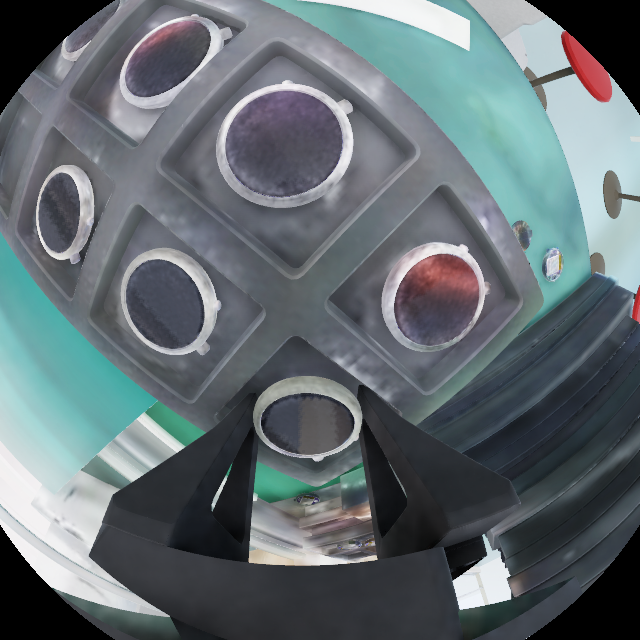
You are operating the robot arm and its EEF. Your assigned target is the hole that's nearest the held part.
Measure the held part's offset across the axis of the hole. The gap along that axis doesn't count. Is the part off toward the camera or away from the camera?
toward the camera
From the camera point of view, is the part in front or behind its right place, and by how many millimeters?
In front, 5 mm
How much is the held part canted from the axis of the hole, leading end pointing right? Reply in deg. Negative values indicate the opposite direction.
1
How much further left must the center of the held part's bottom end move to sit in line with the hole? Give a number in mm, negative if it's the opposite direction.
0
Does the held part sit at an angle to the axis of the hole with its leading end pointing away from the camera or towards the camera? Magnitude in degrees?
0 degrees
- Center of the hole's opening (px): [307, 421]
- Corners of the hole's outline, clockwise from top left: [294, 331], [404, 415], [315, 474], [211, 419]
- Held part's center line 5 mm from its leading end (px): [307, 423]
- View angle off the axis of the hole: 46 degrees
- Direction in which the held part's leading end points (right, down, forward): [-0.03, -0.41, 0.91]
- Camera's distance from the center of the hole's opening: 11.9 cm
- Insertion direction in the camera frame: [-0.03, -0.41, 0.91]
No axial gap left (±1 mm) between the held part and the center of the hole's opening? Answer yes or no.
Yes
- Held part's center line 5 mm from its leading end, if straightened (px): [307, 423]
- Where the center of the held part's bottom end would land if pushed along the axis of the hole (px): [307, 413]
